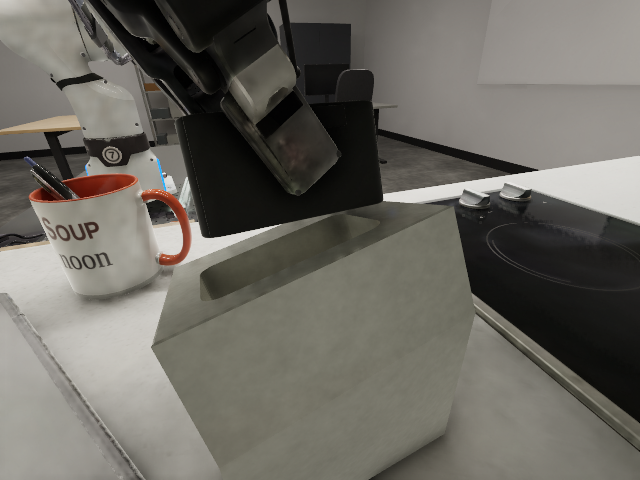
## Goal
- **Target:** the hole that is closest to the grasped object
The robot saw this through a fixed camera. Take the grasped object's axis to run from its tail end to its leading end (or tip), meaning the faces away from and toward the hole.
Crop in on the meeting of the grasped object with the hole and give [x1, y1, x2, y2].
[120, 50, 500, 430]
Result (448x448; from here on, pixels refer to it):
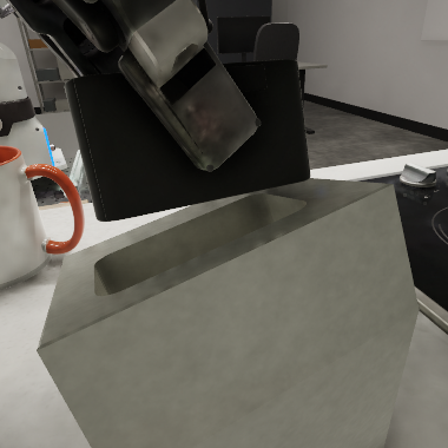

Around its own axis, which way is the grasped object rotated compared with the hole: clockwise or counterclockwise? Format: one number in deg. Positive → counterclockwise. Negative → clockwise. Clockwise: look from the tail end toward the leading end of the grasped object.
1

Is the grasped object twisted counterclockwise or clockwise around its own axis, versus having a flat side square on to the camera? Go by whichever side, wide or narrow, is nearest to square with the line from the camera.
counterclockwise

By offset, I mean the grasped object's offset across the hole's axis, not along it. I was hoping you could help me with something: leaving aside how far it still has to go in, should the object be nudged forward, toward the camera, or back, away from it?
forward

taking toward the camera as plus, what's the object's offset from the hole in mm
-4.5 mm

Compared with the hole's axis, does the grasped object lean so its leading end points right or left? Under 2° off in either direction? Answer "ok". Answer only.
left

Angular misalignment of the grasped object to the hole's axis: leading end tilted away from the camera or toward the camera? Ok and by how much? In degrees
toward, 3°

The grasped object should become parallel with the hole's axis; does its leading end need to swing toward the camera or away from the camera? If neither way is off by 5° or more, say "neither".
neither
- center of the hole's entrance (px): [195, 234]
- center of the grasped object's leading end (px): [200, 194]
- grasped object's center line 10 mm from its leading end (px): [195, 168]
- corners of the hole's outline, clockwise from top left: [93, 260], [256, 192], [316, 203], [94, 303]
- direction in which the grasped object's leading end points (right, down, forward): [0.16, 0.97, 0.21]
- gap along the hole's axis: 12.6 mm
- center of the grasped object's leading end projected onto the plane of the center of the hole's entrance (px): [211, 225]
